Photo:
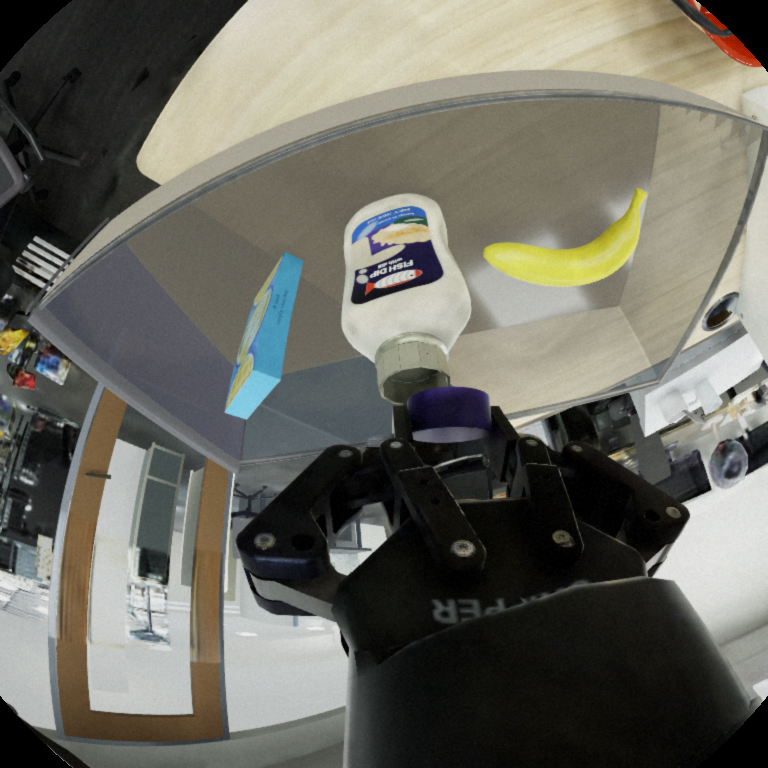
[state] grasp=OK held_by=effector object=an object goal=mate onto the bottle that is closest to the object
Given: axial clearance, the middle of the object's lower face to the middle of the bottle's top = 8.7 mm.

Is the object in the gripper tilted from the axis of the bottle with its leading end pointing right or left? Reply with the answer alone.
right

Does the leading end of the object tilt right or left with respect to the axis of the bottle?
right

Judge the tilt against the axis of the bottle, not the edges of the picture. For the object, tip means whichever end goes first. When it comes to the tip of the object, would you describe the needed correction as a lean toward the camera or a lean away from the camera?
Away

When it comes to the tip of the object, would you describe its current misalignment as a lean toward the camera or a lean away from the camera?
Toward

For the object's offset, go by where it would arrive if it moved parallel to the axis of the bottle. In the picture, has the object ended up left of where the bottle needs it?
No
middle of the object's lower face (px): (447, 399)
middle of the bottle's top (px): (415, 387)
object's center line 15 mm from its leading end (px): (449, 430)
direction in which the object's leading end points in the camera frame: [0.01, -0.94, 0.33]
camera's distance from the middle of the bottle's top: 16.9 cm
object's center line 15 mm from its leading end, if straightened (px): (452, 427)
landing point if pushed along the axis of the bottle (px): (445, 385)
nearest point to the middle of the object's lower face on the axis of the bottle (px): (416, 402)
